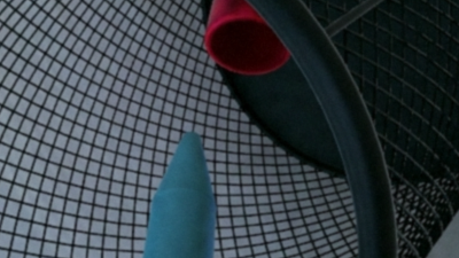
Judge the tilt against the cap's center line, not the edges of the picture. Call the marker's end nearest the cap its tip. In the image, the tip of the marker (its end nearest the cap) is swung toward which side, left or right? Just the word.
left

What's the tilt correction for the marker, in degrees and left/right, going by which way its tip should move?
3.6° right

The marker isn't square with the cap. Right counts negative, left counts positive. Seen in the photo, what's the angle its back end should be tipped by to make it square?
3.6°

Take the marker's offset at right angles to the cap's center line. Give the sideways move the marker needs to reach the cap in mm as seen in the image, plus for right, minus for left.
+7.1 mm

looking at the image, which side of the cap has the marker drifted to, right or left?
left

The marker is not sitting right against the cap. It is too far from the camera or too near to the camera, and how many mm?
Too far from the camera, by 3.1 mm.
